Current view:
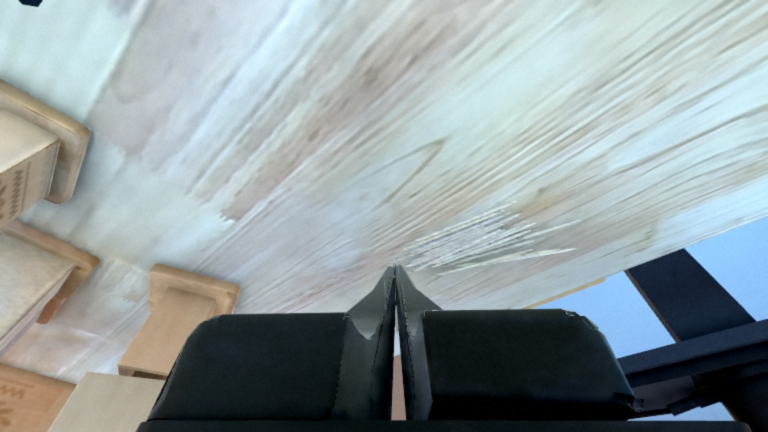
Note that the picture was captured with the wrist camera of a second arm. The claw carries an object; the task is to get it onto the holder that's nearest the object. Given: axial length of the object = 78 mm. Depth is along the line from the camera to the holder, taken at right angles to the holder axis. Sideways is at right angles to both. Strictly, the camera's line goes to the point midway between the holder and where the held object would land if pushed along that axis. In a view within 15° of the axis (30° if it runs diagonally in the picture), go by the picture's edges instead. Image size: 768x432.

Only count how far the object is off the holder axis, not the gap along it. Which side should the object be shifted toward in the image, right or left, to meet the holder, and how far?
Right, 4.4 mm

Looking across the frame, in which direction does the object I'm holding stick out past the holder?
To the left.

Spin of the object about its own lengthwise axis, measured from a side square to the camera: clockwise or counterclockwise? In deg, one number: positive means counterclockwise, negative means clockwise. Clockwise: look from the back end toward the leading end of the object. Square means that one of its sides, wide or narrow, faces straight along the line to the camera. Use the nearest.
9

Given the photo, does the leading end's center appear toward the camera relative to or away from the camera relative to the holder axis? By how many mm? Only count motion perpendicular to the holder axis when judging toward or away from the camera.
away, 7.6 mm

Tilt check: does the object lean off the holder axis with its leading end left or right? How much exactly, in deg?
left, 4°

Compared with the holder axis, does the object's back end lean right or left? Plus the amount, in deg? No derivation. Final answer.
right, 4°
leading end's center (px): (133, 390)
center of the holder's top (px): (148, 379)
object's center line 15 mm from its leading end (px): (118, 420)
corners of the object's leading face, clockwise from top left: (85, 370), (177, 381), (172, 406), (92, 399)
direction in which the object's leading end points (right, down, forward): [-0.06, -0.66, 0.75]
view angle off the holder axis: 73°
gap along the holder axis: 4.5 mm
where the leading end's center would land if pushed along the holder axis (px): (138, 382)
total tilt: 4°
